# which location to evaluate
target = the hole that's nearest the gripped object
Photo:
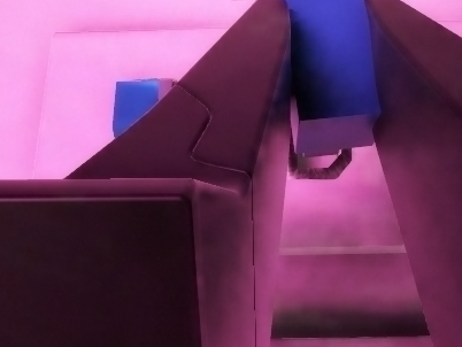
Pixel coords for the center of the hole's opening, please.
[317, 126]
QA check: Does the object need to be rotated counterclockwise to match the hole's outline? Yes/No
No
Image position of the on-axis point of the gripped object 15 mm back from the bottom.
[325, 75]
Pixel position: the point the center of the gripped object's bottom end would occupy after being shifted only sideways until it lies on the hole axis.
[326, 67]
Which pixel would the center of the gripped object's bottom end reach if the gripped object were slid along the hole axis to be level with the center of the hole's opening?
[311, 160]
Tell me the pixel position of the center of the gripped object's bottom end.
[319, 107]
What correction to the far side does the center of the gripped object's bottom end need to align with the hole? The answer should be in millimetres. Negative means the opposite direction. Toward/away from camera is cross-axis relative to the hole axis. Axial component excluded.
7.6
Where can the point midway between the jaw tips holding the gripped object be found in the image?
[318, 27]
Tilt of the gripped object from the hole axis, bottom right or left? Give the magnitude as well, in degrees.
Left, 1°
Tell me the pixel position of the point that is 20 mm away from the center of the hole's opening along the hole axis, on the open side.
[322, 94]
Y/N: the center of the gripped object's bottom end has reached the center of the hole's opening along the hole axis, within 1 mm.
No
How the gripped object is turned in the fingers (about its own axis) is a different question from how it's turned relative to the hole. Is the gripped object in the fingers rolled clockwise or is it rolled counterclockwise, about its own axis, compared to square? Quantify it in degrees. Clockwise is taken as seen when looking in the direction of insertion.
Counterclockwise, 6°
